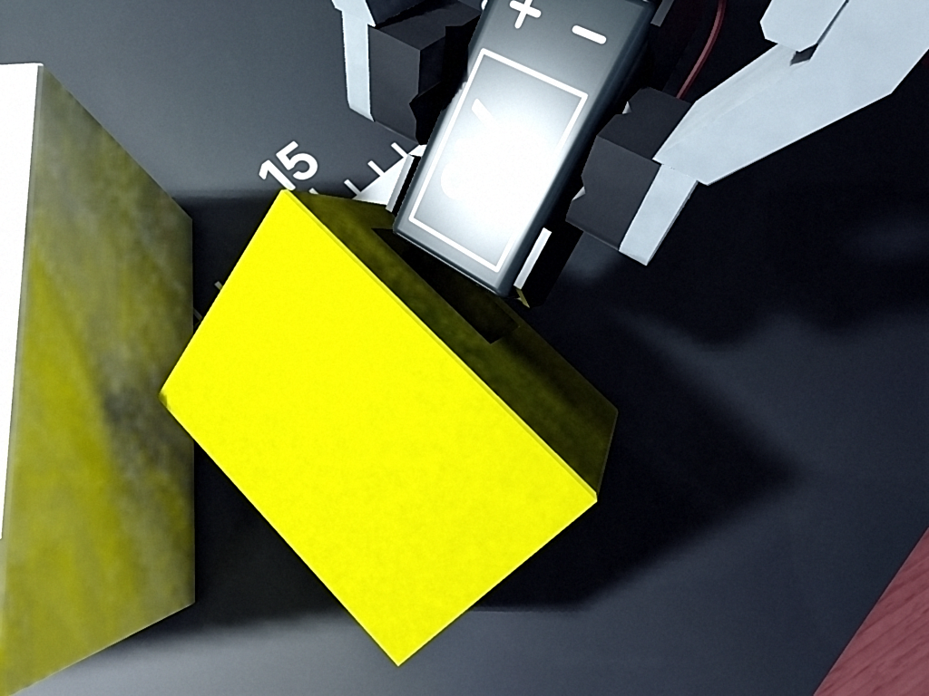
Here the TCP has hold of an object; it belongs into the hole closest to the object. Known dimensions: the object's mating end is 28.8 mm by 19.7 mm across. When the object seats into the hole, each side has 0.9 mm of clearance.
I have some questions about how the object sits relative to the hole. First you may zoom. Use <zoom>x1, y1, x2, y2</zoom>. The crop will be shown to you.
<zoom>170, 0, 700, 530</zoom>
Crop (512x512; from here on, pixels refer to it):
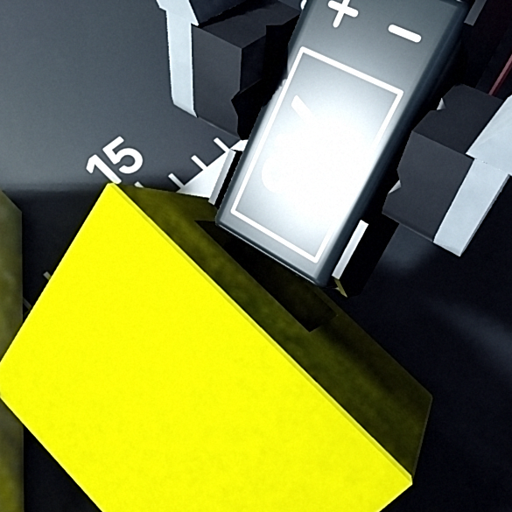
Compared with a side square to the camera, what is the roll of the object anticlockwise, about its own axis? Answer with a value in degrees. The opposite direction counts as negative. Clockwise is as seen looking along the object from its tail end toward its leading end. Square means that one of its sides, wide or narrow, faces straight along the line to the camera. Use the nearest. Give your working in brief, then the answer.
Across its leading end, its midline runs from x=227, y=227 to x=345, y=298
Square to the camera, that would run from x=217, y=228 to x=349, y=293
So it's rolled about 22° clockwise
Final answer: -22
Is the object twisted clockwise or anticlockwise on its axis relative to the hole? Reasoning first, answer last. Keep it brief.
Across its leading end, its midline runs from x=227, y=227 to x=345, y=298
Matched to the hole, that would run from x=224, y=226 to x=347, y=297
So it's rolled about 5° clockwise
Final answer: clockwise
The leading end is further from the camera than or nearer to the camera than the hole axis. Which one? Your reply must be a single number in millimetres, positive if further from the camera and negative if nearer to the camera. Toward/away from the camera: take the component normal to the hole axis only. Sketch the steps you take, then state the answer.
Leading end at x=283, y=261, hole at x=271, y=271
Gap along the axis ≈ 4.1 mm
Pushed straight in, it lands at x=271, y=277
Its miss has a component of 4.6 px nearer to the camera
Scale that way ≈ 1.47 px/mm
Offset = 4.6 / 1.47 = 3.1 mm
Final answer: -3.1
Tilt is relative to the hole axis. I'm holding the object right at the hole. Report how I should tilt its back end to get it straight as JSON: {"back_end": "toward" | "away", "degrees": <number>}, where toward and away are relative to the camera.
{"back_end": "toward", "degrees": 3}
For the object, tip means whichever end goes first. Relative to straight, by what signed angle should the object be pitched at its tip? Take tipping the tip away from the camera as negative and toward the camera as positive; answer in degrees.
-3°
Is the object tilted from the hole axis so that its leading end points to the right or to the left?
right
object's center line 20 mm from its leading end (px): x=331, y=163
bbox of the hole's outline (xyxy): [193, 220, 338, 332]
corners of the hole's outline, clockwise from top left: x=193, y=220, x=241, y=223, x=338, y=315, x=309, y=332
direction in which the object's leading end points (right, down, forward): [-0.43, 0.84, 0.34]
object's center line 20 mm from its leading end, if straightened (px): x=352, y=178
